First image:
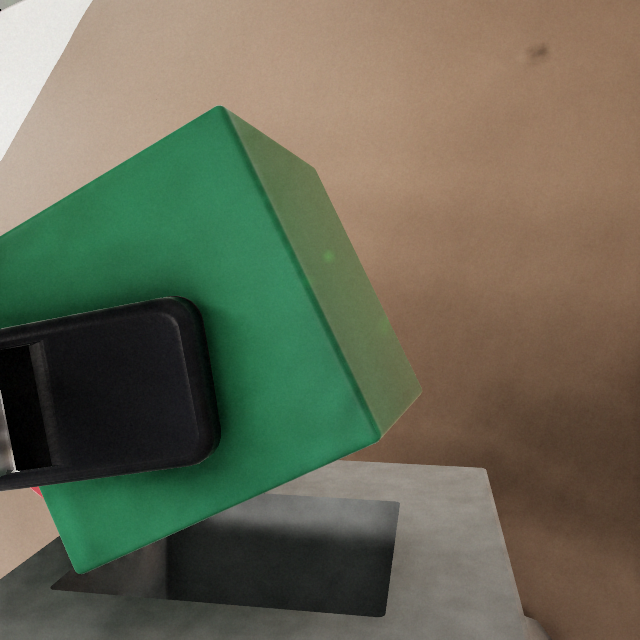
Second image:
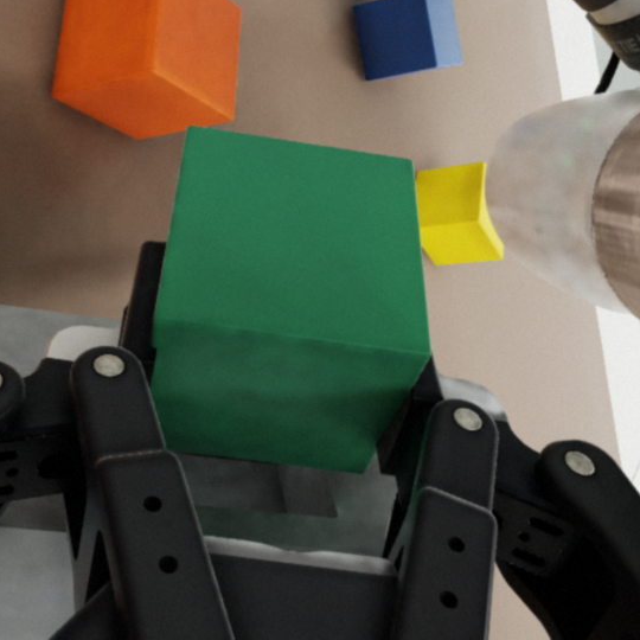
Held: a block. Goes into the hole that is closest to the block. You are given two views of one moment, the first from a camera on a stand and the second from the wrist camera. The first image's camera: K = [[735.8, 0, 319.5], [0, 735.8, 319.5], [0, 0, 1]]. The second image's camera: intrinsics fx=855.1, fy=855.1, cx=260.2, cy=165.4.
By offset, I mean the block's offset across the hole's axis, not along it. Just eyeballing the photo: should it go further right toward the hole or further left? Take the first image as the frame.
It should go further left.

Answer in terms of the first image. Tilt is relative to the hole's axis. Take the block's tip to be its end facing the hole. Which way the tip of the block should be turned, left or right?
It should be turned to the left.

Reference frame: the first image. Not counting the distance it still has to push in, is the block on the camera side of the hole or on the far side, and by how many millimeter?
On the camera side, 10.2 mm.

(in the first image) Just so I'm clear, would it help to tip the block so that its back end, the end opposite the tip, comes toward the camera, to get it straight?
Yes

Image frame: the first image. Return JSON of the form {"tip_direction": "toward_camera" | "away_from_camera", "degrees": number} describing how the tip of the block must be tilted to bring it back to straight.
{"tip_direction": "away_from_camera", "degrees": 12}

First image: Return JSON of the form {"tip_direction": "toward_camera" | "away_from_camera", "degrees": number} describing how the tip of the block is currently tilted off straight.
{"tip_direction": "toward_camera", "degrees": 12}
